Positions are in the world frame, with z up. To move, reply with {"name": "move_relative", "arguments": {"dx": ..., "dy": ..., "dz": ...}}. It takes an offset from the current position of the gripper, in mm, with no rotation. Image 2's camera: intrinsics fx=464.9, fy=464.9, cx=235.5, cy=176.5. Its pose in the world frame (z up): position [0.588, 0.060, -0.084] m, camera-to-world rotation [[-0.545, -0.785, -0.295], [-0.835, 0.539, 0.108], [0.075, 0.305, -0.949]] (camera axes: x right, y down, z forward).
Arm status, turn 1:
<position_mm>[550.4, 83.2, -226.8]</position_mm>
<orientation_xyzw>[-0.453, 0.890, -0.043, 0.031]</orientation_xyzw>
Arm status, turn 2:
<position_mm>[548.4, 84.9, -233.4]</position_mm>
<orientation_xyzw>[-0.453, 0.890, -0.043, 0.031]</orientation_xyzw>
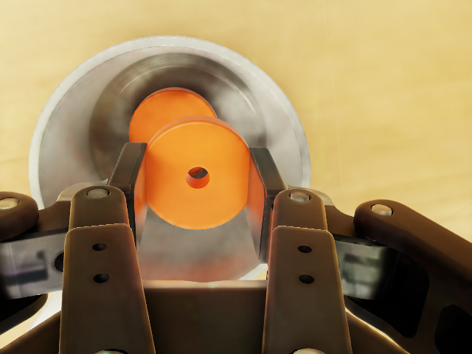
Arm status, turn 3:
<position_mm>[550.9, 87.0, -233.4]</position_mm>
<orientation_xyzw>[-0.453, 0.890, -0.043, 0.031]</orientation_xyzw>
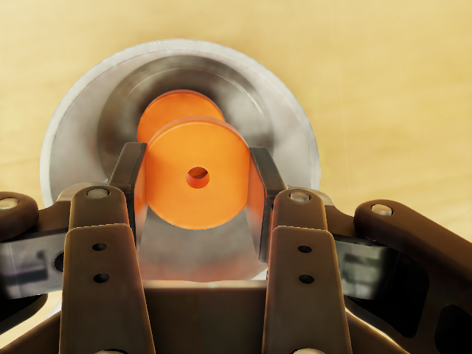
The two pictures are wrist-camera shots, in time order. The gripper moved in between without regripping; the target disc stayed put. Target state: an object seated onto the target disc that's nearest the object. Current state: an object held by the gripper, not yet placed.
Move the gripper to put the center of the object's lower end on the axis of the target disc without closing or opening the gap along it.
{"name": "move_relative", "arguments": {"dx": 5.7, "dy": 3.6, "dz": 0.0}}

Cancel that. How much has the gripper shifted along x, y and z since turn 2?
[2.5, 2.1, 0.0]
